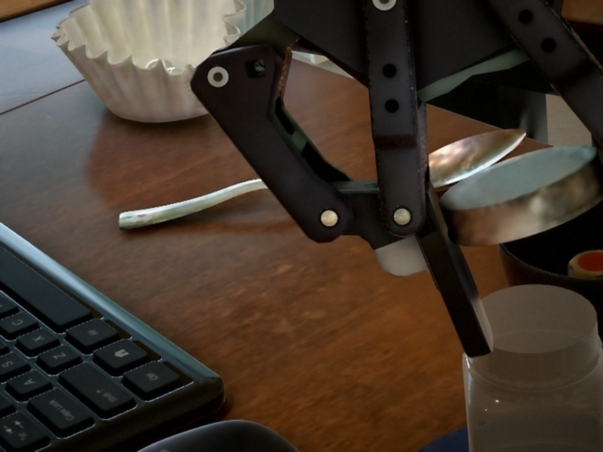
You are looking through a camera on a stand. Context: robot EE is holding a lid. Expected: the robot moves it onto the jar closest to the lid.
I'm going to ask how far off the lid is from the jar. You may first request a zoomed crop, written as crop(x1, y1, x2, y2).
crop(233, 82, 603, 452)
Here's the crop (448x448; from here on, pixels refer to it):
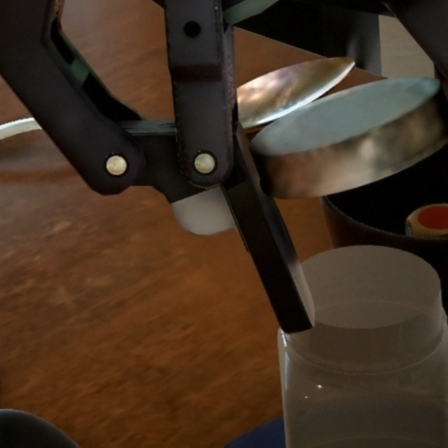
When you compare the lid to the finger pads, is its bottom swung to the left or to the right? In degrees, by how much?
left, 2°
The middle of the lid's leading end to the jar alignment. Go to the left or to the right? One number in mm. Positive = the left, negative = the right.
0.8
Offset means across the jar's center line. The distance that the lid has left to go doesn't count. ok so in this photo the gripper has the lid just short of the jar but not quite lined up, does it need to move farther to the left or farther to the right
farther to the left
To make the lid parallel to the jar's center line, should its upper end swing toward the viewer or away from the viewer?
toward
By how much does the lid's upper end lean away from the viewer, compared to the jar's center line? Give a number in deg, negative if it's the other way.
13
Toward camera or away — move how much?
8.7 mm away from the camera.
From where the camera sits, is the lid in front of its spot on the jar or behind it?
in front
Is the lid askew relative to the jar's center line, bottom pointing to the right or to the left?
right
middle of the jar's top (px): (362, 284)
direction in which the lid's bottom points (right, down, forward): [0.36, 0.91, 0.22]
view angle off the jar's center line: 57°
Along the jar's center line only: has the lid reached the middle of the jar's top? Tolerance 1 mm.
no
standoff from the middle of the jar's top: 39.3 mm
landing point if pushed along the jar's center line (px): (366, 304)
